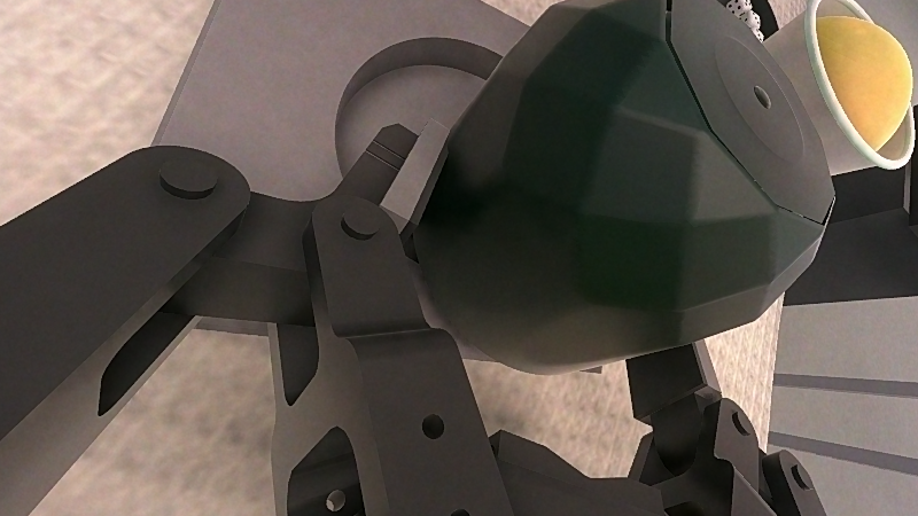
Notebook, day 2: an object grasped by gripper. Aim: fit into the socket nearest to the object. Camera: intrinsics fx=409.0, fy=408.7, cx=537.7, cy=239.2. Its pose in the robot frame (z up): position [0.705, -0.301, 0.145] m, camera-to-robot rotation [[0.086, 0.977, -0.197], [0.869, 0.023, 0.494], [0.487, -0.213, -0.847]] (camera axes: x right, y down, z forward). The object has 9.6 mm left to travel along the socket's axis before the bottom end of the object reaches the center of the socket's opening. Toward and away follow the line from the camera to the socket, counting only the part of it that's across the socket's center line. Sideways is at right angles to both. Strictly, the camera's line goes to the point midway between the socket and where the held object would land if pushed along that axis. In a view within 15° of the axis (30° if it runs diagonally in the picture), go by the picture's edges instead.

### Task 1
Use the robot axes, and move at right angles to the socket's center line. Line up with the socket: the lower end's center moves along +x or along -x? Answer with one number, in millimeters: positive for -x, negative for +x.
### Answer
29
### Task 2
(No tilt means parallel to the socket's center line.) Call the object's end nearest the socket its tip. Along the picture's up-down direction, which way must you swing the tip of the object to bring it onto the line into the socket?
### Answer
Upward
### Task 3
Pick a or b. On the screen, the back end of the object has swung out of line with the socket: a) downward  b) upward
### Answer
b
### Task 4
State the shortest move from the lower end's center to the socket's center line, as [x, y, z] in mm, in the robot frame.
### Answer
[-28.7, -14.9, 0.0]
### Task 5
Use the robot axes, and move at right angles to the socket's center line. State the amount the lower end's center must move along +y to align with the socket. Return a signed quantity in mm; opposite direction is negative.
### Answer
-15
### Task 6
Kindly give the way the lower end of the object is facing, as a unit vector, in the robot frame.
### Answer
[0.16, -0.10, -0.98]
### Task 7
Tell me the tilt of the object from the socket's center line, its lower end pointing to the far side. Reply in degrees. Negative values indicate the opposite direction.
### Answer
-10
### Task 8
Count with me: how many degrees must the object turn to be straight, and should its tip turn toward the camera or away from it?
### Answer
10 degrees, away from the camera.
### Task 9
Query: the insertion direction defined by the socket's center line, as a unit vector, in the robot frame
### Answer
[0.00, 0.00, -1.00]
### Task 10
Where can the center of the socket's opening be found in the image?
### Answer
(475, 152)
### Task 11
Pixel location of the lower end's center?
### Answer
(541, 238)
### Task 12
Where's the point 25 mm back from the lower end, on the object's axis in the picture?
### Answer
(598, 201)
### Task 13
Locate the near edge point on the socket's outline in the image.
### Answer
(365, 220)
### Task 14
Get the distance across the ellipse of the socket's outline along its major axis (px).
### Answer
264
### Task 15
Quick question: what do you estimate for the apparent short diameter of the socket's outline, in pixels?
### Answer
218
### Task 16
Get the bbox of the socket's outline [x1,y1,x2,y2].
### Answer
[334, 37, 578, 278]
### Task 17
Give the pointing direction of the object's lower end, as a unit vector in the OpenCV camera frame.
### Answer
[-0.55, 0.36, 0.75]
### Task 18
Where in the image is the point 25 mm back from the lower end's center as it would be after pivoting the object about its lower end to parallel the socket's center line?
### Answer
(593, 215)
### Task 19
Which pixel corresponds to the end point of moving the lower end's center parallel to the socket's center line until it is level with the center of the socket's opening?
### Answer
(526, 245)
